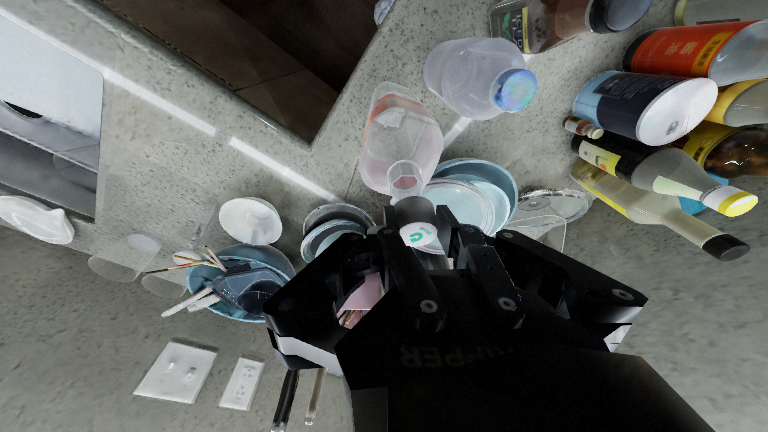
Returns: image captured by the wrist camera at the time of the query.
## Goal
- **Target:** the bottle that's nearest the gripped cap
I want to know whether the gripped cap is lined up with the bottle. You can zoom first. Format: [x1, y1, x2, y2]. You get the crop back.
[360, 160, 460, 260]
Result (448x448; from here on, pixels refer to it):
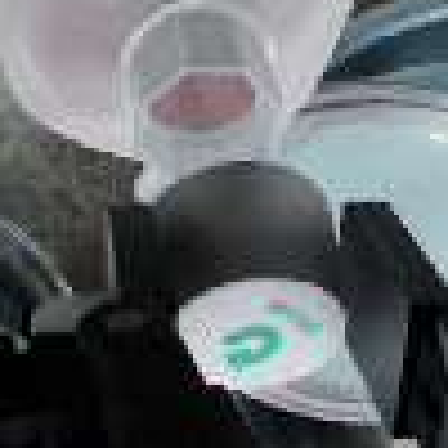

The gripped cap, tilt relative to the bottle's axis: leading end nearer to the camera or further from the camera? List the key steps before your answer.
If it were straight, the gripped cap would be seen about 36° from end-on
It's seen about 48° from end-on
Its rear end leans 48 - 36 = 12° further from the camera, so its leading end points nearer to the camera
So: Nearer

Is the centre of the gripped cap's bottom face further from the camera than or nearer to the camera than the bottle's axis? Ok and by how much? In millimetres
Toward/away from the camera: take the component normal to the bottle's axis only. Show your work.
Leading end at (234, 229), bottle at (208, 131)
Gap along the axis ≈ 20.1 mm
Pushed straight on, it lands at (221, 167)
Its miss has a component of 37.9 px further from the camera
Scale that way ≈ 4.65 px/mm
Offset = 37.9 / 4.65 = 8.2 mm
So: 8.2 mm further
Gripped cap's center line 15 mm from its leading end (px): (245, 297)
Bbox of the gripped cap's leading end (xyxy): [139, 159, 330, 289]
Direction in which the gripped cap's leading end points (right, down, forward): [-0.04, -0.75, 0.66]
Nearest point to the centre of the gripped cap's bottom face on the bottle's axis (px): (221, 191)
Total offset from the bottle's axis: 8.2 mm
